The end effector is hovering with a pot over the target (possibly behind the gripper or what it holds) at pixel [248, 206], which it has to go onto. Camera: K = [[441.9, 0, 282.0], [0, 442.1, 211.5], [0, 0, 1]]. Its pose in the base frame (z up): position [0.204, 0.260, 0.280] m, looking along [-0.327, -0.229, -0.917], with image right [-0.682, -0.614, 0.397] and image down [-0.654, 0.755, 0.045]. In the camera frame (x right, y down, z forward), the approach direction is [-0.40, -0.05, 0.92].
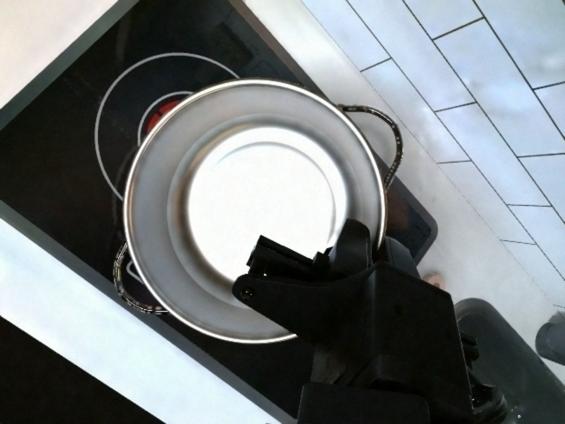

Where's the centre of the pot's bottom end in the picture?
[265, 211]

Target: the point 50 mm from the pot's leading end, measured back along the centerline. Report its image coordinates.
[252, 210]

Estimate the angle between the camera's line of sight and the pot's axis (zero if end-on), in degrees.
7°

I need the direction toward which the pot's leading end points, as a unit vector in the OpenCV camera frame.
[0.08, 0.01, 1.00]

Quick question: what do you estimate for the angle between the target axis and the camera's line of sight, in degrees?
19°

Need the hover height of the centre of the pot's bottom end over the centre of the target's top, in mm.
40.9 mm

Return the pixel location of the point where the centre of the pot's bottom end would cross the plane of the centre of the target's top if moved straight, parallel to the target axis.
[242, 209]

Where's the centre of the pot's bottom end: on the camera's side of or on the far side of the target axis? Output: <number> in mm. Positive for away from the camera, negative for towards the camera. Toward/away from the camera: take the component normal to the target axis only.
-3.5

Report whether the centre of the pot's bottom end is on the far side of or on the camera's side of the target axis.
camera's side

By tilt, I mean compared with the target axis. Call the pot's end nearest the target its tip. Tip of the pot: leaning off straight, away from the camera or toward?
Away

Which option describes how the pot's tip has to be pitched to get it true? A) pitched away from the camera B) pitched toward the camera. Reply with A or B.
B

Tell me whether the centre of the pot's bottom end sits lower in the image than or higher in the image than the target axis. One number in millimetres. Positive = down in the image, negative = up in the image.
1.9

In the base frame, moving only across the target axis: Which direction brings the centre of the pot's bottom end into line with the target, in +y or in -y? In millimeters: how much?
-y, 3.6 mm

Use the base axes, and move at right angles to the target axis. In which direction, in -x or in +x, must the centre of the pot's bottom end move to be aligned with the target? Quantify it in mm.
-x, 1.7 mm

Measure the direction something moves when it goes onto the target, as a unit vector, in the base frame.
[0.00, 0.00, -1.00]

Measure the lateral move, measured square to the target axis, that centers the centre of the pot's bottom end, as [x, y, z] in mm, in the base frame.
[-1.7, -3.6, 0.0]

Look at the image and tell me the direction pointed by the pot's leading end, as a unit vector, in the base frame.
[-0.39, -0.27, -0.88]
